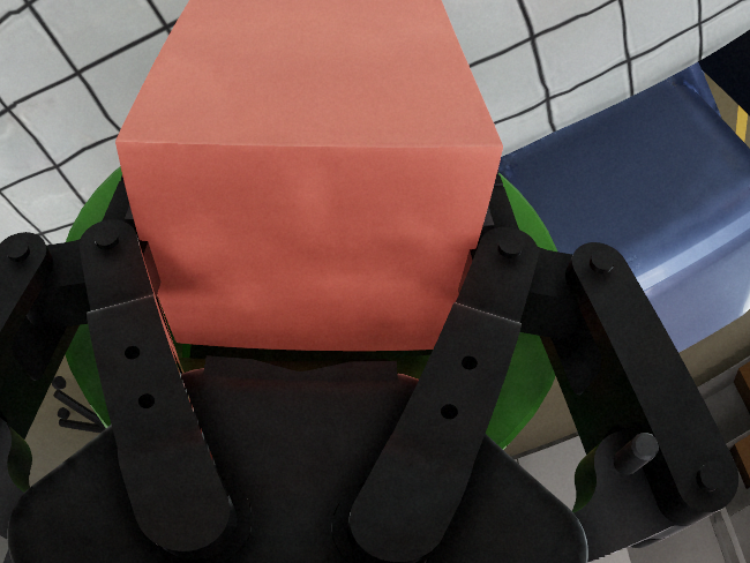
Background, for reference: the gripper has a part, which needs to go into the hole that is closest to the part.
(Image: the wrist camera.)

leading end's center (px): [312, 251]
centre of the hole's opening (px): [316, 254]
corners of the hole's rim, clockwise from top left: [207, 171], [412, 172], [460, 351], [181, 357]
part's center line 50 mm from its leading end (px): [310, 116]
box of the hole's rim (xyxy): [181, 171, 460, 357]
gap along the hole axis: 2.1 mm
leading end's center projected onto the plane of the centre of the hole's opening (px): [311, 256]
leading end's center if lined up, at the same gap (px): [316, 249]
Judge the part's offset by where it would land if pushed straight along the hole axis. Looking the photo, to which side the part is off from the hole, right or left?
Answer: Left
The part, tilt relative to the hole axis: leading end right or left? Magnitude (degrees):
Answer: right, 3.3 degrees
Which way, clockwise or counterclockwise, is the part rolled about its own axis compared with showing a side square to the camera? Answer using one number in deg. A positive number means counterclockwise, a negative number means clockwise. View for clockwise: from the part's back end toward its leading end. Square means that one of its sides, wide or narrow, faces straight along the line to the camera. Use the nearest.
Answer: -2.5
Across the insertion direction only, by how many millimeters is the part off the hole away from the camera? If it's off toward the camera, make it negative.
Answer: -1.0 mm
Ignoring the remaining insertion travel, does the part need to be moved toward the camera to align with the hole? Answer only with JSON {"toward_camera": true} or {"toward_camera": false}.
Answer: {"toward_camera": false}
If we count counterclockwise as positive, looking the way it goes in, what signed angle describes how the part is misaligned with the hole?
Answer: -4.4°
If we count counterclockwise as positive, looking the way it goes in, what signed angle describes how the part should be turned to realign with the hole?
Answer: 4.4°
